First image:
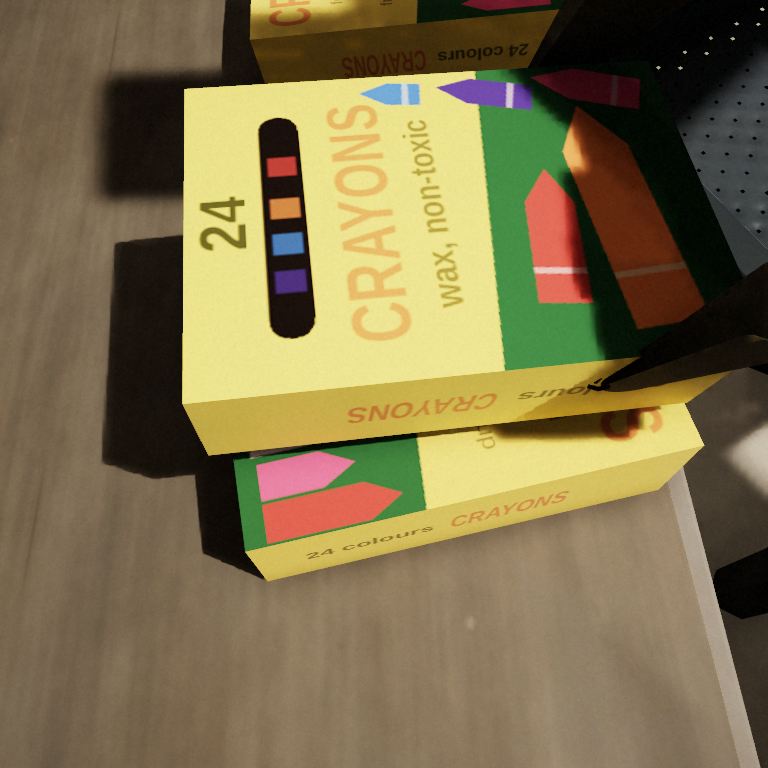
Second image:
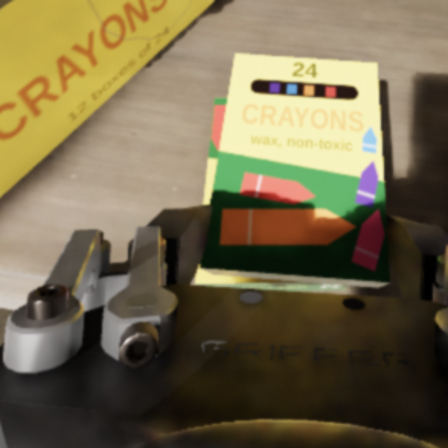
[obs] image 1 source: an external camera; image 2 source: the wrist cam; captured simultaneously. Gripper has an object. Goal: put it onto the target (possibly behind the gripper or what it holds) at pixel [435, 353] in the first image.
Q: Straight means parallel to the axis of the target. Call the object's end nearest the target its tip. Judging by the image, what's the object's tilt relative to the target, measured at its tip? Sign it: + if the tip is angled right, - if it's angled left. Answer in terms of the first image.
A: -5°
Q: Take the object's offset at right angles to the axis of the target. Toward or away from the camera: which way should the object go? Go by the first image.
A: Toward the camera
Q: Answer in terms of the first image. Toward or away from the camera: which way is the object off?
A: Away from the camera
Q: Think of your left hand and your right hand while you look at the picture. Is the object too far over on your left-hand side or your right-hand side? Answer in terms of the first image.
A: It's too far over on the left-hand side.
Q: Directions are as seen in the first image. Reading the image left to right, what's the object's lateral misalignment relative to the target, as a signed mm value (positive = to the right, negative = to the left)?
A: -1.7 mm
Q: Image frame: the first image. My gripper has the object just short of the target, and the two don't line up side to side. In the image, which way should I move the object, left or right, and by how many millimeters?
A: Right, 1.7 mm
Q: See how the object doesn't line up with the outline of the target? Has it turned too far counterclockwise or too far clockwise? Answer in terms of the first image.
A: clockwise
